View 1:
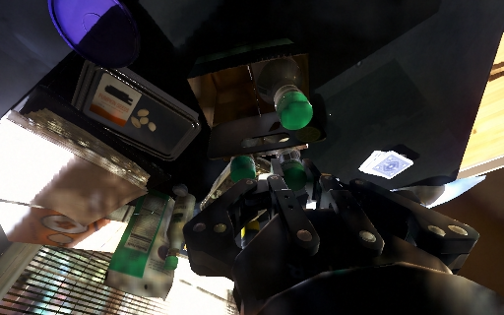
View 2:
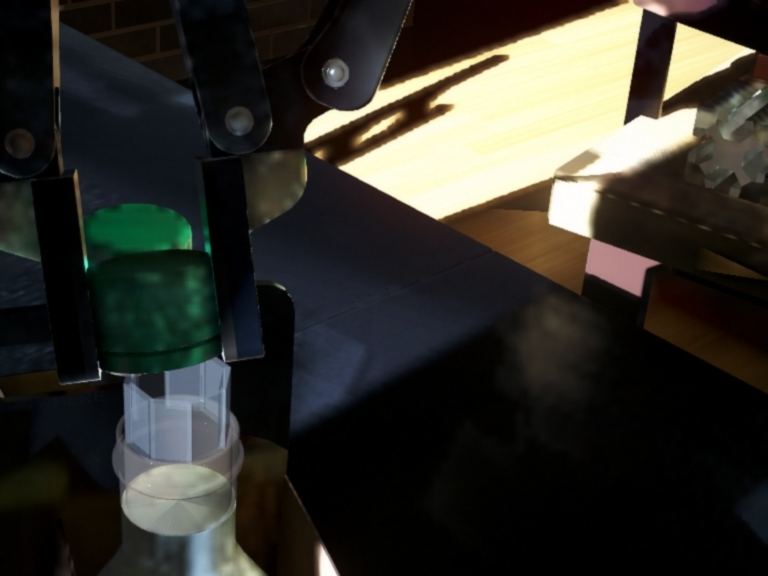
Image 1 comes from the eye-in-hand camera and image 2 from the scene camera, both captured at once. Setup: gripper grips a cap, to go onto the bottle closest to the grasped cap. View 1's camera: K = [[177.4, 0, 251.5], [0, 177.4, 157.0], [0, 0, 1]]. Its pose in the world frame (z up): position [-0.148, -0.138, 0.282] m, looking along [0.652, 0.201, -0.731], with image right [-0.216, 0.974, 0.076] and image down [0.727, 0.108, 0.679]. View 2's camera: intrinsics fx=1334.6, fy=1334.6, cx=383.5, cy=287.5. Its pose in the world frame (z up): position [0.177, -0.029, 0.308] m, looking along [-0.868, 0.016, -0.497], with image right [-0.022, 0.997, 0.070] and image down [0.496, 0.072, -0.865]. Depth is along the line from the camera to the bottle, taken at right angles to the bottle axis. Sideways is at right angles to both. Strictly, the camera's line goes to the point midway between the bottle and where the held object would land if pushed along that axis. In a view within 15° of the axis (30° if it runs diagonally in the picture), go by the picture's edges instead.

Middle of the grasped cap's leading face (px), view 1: (290, 170)
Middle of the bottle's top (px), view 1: (291, 166)
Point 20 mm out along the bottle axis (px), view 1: (297, 181)
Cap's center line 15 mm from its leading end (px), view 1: (292, 179)
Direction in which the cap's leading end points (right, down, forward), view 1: [0.02, -0.43, 0.90]
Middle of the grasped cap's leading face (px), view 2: (160, 353)
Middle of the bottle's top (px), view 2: (176, 375)
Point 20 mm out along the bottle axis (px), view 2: (176, 284)
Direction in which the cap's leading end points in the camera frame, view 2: [0.08, 0.97, 0.24]
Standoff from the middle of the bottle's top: 5.6 mm
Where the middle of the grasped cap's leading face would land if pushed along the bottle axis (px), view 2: (161, 378)
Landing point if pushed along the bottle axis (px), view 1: (288, 166)

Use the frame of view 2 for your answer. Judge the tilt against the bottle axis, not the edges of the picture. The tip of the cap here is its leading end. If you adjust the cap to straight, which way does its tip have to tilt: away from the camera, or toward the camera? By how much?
Away from the camera, 17 degrees

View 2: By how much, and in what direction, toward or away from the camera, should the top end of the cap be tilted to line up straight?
17° toward the camera

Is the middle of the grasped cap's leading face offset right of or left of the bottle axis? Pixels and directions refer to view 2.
Left

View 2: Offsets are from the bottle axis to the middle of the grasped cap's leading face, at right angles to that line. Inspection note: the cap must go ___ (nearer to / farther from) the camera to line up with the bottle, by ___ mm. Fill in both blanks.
Farther from, 0.9 mm

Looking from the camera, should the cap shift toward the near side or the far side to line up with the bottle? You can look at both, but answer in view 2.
Far side

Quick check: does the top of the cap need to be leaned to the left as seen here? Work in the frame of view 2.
No.

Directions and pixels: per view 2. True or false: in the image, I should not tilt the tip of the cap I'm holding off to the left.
False

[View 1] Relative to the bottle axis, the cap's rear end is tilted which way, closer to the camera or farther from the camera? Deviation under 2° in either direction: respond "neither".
Closer

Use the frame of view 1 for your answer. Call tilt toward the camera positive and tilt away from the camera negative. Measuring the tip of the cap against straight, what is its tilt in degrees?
-18°
